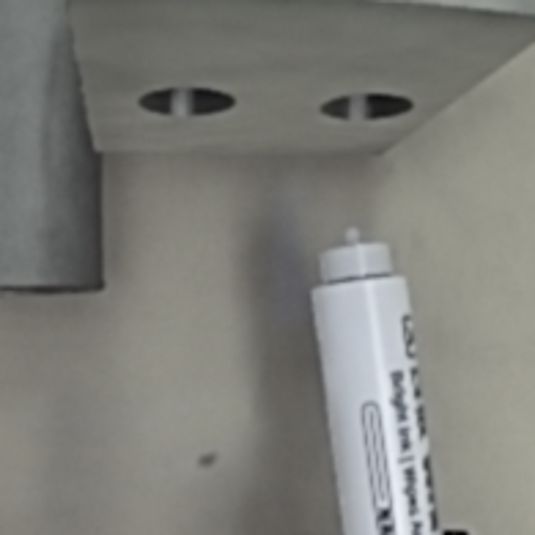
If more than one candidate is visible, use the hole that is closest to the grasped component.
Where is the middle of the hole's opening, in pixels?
(366, 107)
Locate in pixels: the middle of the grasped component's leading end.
(351, 228)
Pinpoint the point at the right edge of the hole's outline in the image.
(414, 105)
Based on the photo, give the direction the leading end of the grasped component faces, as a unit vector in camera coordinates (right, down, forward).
[-0.13, -0.98, 0.15]
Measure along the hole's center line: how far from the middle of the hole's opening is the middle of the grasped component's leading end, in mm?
20 mm
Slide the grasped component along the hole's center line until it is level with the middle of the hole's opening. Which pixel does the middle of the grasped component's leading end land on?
(345, 95)
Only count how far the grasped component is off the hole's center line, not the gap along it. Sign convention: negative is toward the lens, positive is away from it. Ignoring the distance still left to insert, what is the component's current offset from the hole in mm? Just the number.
-7
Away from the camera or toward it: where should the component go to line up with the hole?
Away from it
